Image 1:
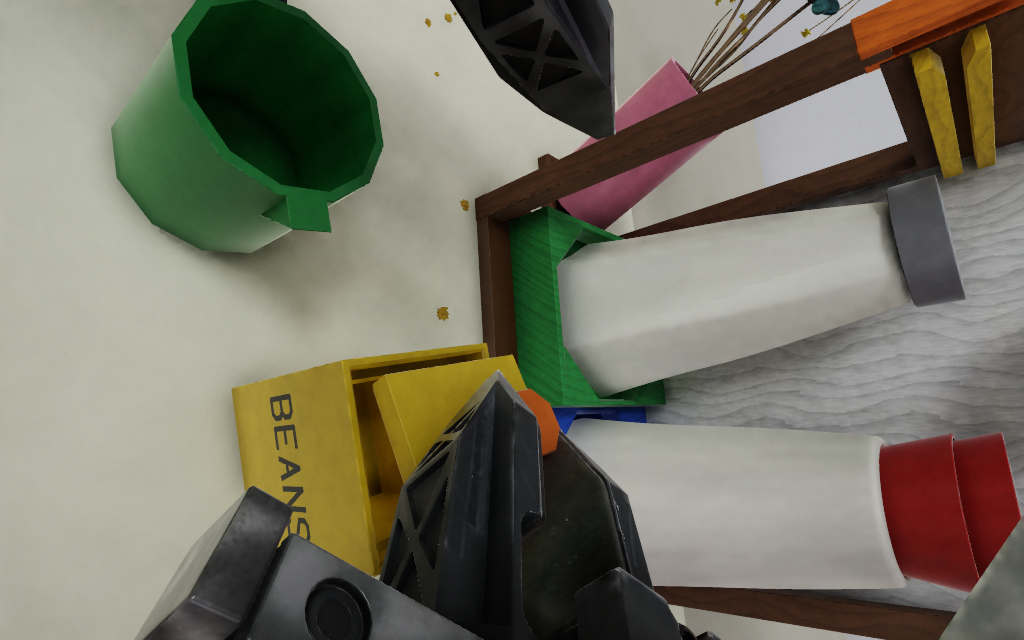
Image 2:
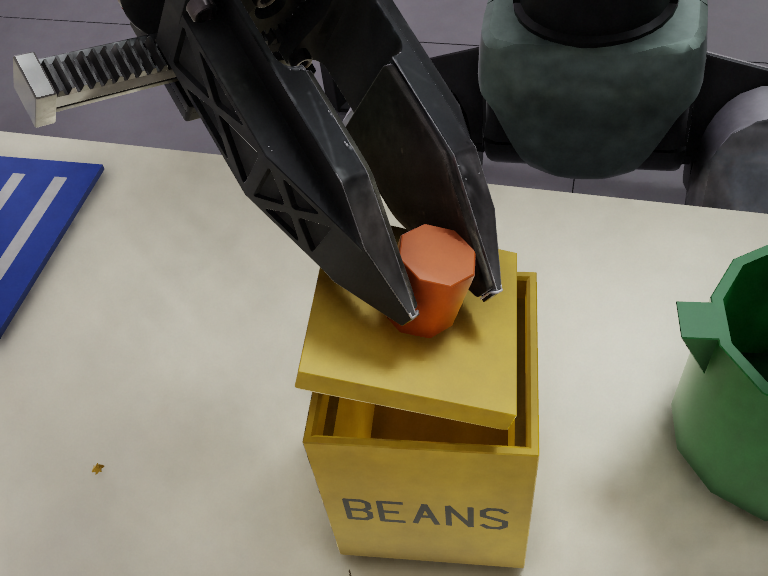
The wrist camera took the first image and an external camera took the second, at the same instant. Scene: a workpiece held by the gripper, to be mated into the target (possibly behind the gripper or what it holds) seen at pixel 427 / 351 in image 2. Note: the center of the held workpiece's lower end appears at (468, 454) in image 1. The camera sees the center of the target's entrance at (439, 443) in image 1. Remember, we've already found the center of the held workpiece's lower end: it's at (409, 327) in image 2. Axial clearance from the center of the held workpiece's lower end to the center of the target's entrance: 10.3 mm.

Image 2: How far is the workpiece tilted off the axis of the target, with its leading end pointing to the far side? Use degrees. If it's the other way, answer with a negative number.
2
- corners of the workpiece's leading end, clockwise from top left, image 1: (369, 387), (495, 365), (553, 511), (430, 576)
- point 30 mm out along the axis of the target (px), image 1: (520, 438)
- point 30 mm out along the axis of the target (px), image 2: (420, 269)
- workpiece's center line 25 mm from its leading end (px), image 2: (436, 256)
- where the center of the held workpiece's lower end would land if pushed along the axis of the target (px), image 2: (412, 353)
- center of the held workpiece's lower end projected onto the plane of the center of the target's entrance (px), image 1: (442, 455)
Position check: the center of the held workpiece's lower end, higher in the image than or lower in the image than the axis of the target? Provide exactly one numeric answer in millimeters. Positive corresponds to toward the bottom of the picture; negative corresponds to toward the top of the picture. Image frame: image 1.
3.3
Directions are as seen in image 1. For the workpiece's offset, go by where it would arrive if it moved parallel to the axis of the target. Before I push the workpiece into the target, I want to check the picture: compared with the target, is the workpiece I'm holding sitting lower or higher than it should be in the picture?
lower
